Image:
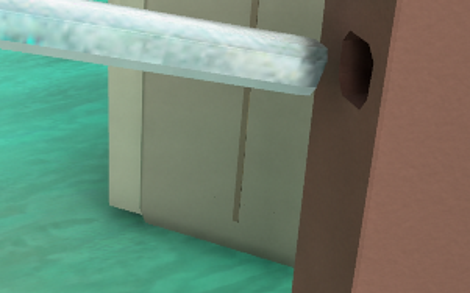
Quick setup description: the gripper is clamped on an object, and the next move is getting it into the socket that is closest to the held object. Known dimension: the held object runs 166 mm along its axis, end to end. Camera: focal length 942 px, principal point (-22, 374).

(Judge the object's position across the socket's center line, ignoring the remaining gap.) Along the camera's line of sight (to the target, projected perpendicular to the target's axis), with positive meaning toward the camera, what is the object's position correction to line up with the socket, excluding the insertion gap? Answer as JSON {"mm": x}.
{"mm": 7}

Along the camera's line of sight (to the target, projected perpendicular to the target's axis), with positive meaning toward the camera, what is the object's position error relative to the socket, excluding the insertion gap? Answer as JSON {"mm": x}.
{"mm": -7}

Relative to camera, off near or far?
Far

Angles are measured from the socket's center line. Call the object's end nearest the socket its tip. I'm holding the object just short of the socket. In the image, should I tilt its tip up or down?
Up

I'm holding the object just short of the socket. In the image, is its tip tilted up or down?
Down

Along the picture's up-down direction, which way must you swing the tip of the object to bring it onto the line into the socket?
Upward

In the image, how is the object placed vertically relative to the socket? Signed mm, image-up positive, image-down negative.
+1 mm

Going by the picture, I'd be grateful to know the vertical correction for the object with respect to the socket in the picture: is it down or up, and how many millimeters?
Down, 1 mm

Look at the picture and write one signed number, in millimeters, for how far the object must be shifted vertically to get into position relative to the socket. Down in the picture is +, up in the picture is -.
+1 mm

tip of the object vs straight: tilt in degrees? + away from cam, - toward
+5°

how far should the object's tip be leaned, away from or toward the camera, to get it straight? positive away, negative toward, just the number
-5°
